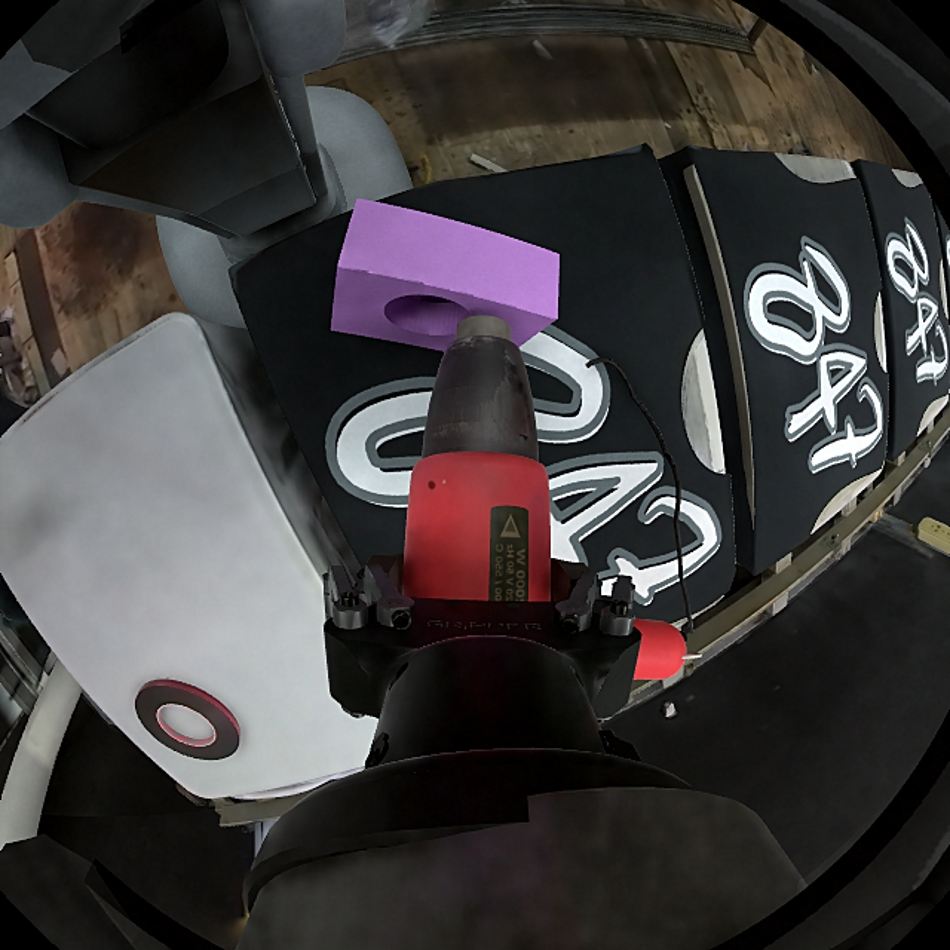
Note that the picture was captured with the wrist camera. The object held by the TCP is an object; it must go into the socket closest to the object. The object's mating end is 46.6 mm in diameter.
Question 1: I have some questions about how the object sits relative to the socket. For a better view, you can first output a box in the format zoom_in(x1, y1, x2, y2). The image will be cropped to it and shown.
zoom_in(280, 210, 670, 600)
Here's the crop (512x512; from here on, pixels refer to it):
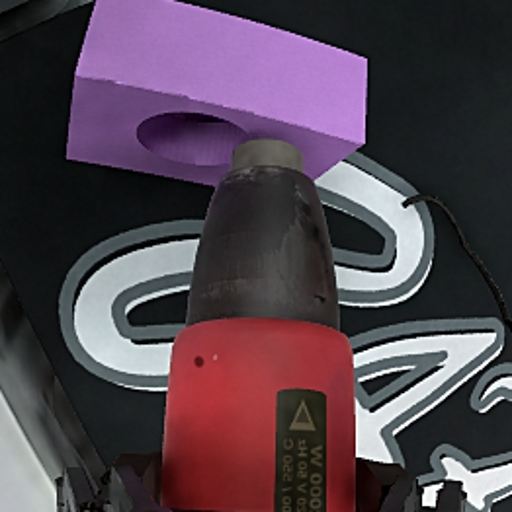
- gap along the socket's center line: 5 mm
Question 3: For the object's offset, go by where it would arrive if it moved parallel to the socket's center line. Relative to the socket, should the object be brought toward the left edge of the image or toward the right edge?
It should be brought toward the left edge.
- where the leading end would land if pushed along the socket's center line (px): (268, 145)
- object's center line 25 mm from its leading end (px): (266, 207)
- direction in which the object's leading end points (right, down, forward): [0.03, -0.98, 0.19]
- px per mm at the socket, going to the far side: 1.0
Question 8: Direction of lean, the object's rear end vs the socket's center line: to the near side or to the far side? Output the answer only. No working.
near side
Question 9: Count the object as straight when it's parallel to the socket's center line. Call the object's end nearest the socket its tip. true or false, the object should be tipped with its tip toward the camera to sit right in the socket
true
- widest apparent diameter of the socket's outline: 118 px
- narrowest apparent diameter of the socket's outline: 51 px
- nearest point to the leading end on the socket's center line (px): (192, 151)
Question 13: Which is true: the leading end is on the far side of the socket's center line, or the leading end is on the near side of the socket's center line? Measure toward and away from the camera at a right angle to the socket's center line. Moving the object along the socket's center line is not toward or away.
near side
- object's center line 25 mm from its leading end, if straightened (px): (261, 208)
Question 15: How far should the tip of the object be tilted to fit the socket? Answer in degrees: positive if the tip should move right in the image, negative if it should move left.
+3°
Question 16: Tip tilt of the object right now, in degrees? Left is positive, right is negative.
+3°
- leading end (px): (267, 156)
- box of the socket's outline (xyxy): [136, 112, 252, 165]
